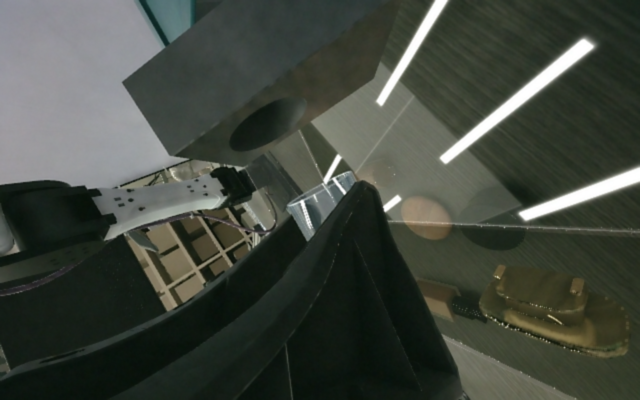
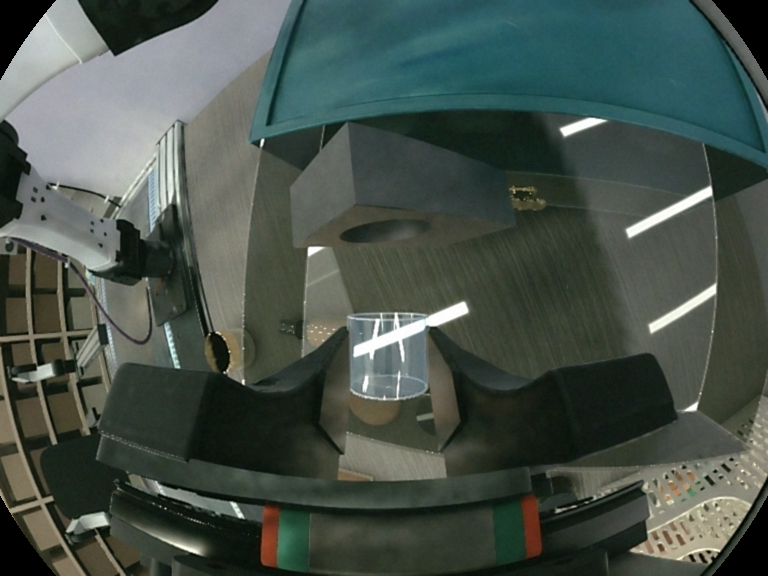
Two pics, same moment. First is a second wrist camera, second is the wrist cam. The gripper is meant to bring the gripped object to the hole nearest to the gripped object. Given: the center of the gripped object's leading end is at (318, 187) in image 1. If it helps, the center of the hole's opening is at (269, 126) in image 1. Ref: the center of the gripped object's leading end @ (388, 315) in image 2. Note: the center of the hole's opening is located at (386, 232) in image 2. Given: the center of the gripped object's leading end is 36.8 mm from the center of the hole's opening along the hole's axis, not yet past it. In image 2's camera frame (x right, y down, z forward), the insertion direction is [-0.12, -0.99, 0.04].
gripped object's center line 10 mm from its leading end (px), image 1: (327, 204)
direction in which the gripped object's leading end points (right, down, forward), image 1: [-0.47, -0.87, -0.13]
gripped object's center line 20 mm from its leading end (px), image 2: (388, 357)
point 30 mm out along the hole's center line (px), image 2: (394, 300)
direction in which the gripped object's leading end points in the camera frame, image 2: [0.00, -1.00, 0.01]
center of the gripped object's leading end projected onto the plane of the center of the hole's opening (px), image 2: (378, 238)
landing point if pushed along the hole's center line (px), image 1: (281, 128)

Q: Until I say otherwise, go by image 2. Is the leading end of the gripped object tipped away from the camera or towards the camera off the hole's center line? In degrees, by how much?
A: 2 degrees towards

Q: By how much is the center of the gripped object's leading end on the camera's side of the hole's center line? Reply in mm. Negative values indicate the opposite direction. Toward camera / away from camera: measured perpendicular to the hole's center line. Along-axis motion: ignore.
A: -10.5

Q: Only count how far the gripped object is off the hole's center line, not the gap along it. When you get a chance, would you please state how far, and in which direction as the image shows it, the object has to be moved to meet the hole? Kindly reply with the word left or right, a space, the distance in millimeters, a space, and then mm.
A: right 3.7 mm

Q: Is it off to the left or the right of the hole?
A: left

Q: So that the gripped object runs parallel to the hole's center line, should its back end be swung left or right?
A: right

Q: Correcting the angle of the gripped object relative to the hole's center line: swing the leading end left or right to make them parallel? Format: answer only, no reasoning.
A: left
